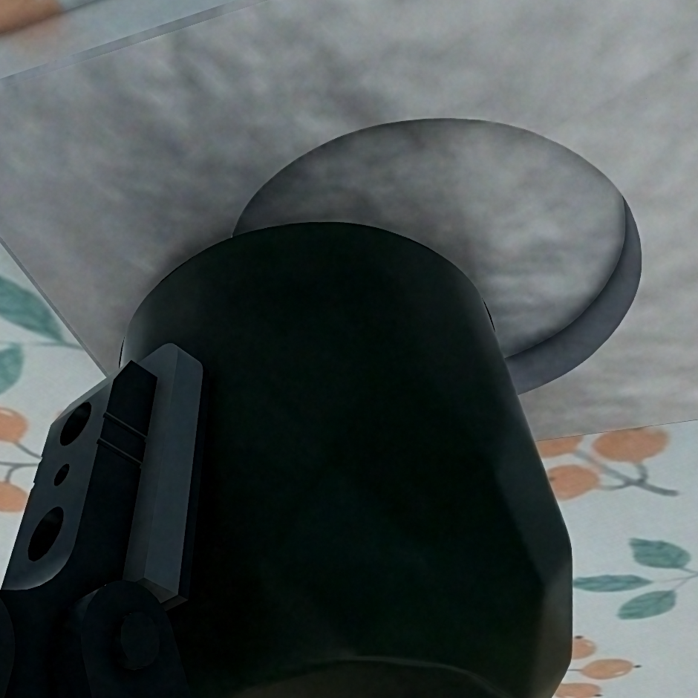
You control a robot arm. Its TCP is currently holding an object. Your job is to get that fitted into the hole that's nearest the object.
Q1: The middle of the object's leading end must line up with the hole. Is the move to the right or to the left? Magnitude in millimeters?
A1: 23.7 mm right
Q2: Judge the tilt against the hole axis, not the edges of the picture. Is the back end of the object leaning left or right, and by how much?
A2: Right, 8.4°
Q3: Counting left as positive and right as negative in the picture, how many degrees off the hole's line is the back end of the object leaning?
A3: -8.4°
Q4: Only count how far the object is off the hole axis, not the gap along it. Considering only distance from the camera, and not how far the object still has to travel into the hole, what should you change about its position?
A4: Move it closer to the camera
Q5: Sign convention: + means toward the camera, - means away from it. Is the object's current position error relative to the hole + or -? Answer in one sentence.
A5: The error is -.
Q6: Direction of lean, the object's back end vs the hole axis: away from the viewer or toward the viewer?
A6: toward
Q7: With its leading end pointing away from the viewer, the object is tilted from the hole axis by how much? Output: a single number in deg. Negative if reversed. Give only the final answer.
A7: 6.9
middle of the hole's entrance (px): (425, 290)
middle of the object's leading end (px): (309, 380)
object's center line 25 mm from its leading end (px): (321, 479)
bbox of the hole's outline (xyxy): [225, 118, 641, 411]
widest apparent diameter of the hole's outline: 417 px
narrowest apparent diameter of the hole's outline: 291 px
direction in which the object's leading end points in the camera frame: [-0.05, -0.54, 0.84]
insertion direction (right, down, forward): [0.08, -0.64, 0.76]
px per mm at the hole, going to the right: 5.1
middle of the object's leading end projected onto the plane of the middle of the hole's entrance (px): (311, 344)
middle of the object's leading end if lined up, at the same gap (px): (428, 326)
